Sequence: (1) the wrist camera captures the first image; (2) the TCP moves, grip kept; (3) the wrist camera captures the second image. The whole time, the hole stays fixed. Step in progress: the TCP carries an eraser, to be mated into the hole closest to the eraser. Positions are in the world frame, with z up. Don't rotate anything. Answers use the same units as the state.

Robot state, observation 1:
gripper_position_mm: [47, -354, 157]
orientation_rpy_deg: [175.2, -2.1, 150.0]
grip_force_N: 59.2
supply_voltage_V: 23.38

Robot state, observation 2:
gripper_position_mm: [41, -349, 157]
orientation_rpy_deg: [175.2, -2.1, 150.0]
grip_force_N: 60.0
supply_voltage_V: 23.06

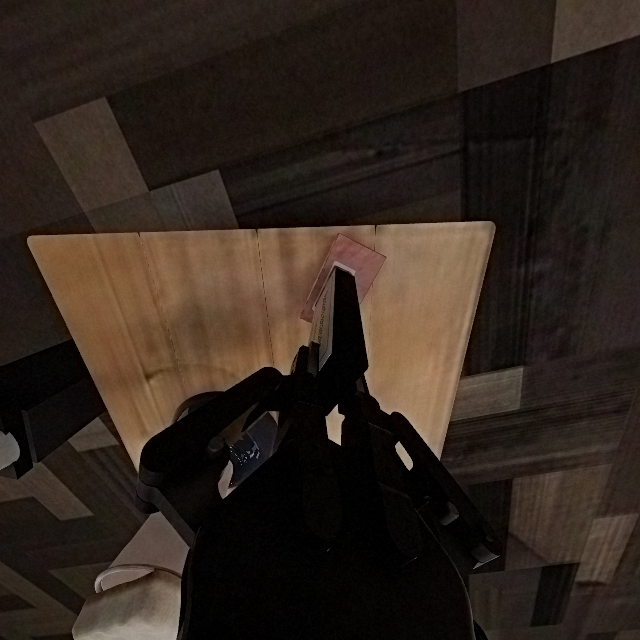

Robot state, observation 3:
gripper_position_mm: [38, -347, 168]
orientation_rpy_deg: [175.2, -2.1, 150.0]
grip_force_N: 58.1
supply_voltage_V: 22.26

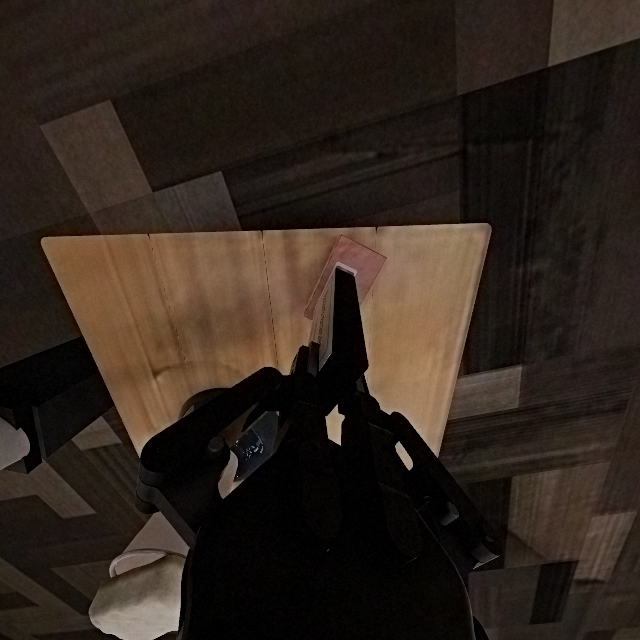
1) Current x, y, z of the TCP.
[38, -347, 168]

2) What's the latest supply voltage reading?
22.26 V
